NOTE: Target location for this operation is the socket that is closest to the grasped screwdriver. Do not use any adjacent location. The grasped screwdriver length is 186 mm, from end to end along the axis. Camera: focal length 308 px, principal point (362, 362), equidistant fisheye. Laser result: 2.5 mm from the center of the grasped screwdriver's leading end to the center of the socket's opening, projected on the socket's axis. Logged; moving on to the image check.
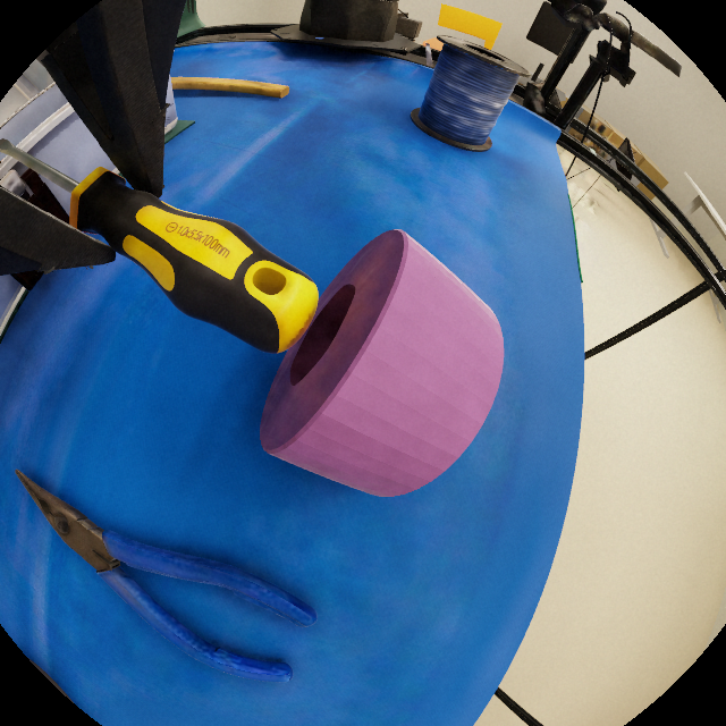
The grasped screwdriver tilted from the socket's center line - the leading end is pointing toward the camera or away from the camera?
toward
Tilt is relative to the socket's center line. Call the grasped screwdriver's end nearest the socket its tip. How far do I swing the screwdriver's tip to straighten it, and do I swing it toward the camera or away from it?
8.8°, away from the camera
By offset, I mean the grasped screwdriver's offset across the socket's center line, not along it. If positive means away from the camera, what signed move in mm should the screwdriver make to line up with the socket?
-4.0 mm
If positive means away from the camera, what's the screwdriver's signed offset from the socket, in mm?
+4.0 mm
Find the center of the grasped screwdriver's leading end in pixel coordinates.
(308, 327)
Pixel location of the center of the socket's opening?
(319, 332)
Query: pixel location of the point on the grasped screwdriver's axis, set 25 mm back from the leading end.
(230, 280)
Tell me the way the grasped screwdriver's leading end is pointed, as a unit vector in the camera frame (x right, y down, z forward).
[0.83, 0.50, 0.23]
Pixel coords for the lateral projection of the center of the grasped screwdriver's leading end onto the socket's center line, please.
(311, 327)
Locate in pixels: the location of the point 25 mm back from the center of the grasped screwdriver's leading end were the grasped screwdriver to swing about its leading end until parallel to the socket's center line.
(228, 278)
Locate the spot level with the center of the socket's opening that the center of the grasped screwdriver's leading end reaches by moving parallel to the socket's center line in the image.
(316, 332)
